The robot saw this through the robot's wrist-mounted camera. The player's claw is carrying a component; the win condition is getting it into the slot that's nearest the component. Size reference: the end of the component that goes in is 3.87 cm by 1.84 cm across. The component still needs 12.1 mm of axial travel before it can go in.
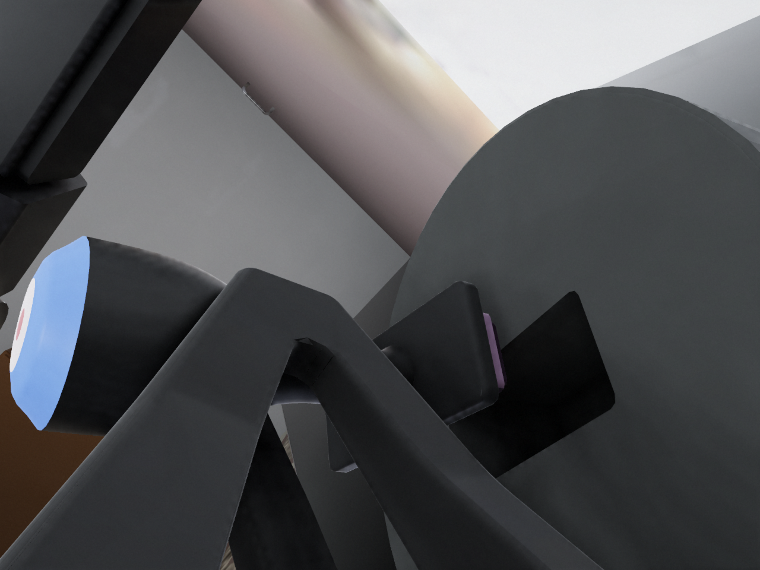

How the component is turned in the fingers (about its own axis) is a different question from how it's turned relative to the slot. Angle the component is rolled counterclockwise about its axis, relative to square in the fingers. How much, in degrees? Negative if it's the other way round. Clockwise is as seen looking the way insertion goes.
-20
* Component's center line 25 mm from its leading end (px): (297, 368)
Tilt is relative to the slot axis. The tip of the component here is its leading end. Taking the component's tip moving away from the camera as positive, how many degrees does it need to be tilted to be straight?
-9°
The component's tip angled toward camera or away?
away
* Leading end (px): (430, 390)
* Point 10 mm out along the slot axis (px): (463, 396)
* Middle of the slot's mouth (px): (514, 401)
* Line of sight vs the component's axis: 50°
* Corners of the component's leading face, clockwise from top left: (368, 389), (495, 313), (512, 390), (375, 455)
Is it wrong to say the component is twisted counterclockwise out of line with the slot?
Yes
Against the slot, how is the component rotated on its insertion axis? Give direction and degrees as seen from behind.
Clockwise 5°
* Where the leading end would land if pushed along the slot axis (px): (491, 395)
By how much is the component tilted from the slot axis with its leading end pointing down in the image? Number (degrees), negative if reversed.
3
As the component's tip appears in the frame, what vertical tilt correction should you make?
Tip tilted up
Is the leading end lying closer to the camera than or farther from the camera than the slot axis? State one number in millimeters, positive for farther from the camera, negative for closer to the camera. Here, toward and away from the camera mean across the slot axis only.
6.5
